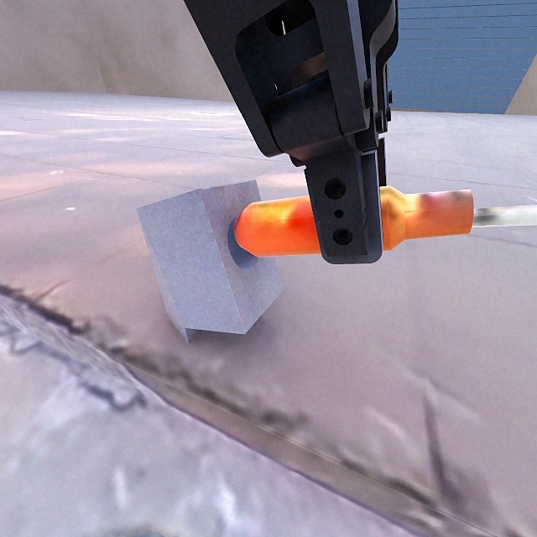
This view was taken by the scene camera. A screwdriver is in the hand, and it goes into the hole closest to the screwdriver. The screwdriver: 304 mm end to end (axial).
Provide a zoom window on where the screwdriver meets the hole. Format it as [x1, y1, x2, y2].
[130, 80, 450, 400]
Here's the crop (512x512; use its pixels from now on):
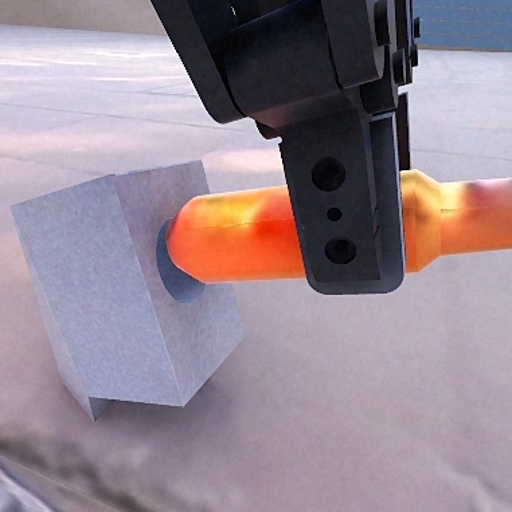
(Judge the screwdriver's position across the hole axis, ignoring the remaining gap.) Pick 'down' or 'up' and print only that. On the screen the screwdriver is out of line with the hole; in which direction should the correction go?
down
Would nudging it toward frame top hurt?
Yes
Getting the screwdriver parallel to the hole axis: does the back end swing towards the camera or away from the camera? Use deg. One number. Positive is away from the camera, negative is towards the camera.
0
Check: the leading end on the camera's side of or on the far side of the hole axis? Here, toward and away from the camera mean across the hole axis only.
camera's side
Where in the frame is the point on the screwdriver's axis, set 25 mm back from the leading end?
(247, 237)
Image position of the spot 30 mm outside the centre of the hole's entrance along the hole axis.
(261, 250)
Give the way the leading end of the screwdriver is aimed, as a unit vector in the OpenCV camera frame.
[-0.87, -0.02, 0.49]
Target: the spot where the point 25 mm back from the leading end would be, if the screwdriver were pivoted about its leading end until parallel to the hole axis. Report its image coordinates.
(246, 231)
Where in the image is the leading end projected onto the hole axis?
(189, 259)
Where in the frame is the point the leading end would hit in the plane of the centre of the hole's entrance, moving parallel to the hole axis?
(176, 243)
